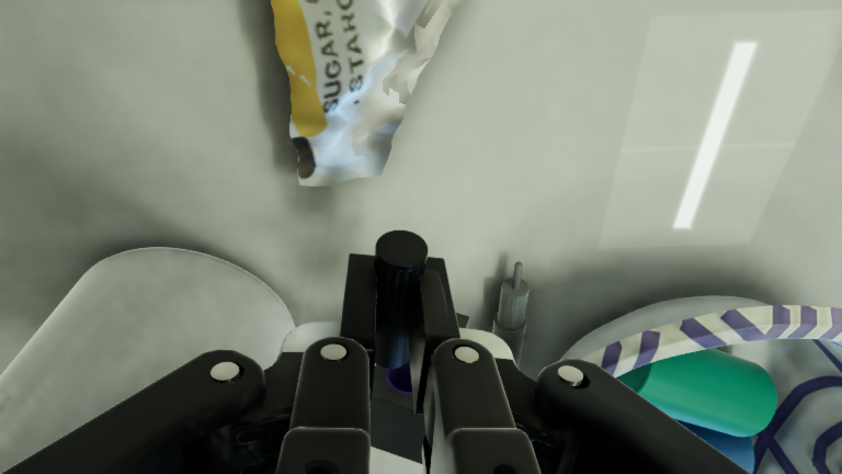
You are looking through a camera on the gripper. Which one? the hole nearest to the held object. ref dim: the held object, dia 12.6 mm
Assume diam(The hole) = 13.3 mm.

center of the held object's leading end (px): (390, 350)
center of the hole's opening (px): (409, 373)
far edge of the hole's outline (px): (409, 356)
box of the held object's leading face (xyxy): [368, 333, 411, 369]
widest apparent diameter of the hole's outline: 42 px
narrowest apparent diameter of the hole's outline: 35 px
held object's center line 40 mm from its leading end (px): (401, 253)
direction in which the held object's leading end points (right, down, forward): [-0.11, 0.73, 0.68]
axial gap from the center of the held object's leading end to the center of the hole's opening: 16.3 mm
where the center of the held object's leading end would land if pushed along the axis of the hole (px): (389, 384)
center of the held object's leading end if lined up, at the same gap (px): (411, 340)
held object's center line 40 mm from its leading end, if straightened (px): (392, 245)
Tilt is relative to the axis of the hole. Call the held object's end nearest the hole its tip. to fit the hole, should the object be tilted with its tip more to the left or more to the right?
right
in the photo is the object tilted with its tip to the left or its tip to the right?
left
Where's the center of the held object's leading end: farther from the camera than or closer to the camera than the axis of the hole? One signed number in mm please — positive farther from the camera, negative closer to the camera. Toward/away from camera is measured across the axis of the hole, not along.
-4.1
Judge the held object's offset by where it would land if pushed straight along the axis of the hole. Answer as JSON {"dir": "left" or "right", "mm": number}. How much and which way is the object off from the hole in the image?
{"dir": "left", "mm": 6.1}
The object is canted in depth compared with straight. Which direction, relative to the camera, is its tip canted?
Away from the camera
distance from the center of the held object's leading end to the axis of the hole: 7.3 mm
